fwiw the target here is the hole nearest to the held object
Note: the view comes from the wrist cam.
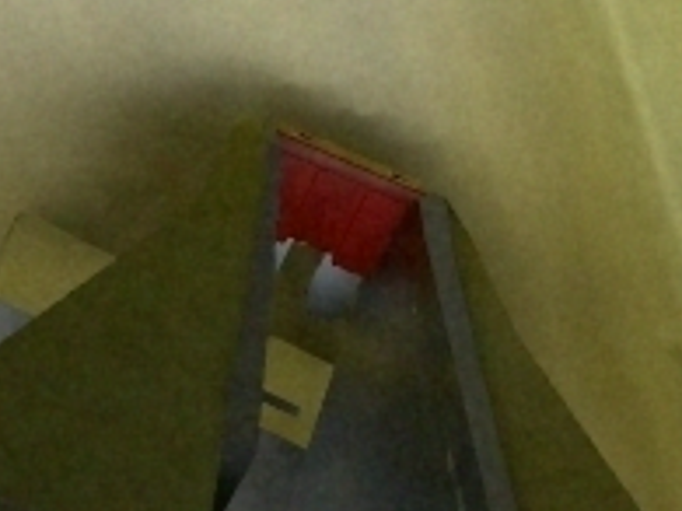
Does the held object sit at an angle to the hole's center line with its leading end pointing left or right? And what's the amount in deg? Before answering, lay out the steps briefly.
Leading end at (282, 301)
10 mm back along its center line: (317, 228)
If it were straight, that would be at (324, 231)
The difference has a component of 7.6 px left
At about 8.55 px/mm, that's 7.6 / 8.55 = 0.9 mm
Its tail end leans asin(0.9 / 10) = 5° that way, so its leading end points right
So: Right, 5°

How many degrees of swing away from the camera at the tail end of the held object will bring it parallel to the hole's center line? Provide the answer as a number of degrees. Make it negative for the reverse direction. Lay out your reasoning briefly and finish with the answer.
If it were straight, the held object would be seen about 73° from end-on
It's seen about 72° from end-on
Its tail end leans 73 - 72 = 1° towards the camera, so its leading end points away from the camera
So: 1

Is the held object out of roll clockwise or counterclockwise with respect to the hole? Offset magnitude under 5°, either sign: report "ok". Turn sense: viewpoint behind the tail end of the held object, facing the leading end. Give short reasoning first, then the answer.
Across its leading end, its midline runs from (227, 279) to (337, 324)
Matched to the hole, that would run from (227, 279) to (336, 323)
So it's rolled about 2° clockwise
So: ok

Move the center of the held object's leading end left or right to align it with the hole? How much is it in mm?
Right, 0.1 mm
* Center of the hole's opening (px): (235, 381)
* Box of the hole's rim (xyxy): [166, 340, 304, 422]
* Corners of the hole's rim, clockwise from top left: (166, 340), (301, 407), (304, 422), (166, 354)
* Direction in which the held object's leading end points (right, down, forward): [-0.41, 0.89, 0.22]
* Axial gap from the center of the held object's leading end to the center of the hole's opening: 12.2 mm
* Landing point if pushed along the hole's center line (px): (232, 385)
